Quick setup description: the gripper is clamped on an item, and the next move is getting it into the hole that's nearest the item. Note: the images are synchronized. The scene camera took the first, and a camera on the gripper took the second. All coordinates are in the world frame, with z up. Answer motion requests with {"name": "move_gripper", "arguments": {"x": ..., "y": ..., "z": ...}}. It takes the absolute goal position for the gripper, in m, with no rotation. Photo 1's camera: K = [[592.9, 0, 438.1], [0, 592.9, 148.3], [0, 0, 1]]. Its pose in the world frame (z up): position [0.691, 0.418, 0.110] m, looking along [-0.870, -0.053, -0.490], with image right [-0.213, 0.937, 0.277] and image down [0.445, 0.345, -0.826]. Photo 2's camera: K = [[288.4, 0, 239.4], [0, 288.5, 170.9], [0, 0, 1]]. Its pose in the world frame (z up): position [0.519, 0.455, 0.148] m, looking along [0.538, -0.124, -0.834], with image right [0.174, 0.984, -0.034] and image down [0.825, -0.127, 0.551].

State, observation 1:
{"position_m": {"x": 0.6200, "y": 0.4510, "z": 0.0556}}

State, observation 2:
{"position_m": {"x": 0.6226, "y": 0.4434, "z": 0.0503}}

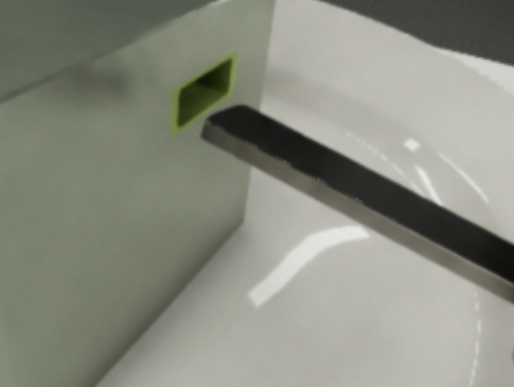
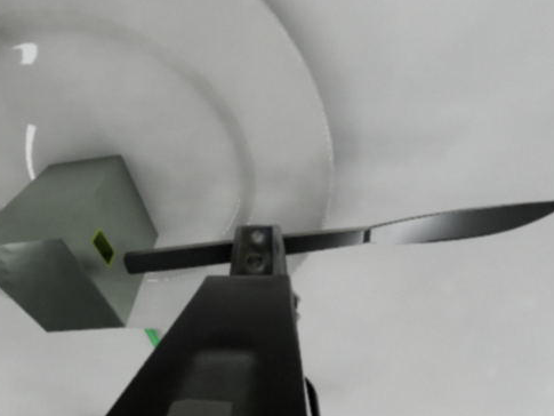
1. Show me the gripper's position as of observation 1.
{"x": 0.6200, "y": 0.4510, "z": 0.0556}

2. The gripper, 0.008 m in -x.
{"name": "move_gripper", "arguments": {"x": 0.6146, "y": 0.4434, "z": 0.0503}}

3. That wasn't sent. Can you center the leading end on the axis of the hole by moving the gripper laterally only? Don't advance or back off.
{"name": "move_gripper", "arguments": {"x": 0.6131, "y": 0.4434, "z": 0.0480}}
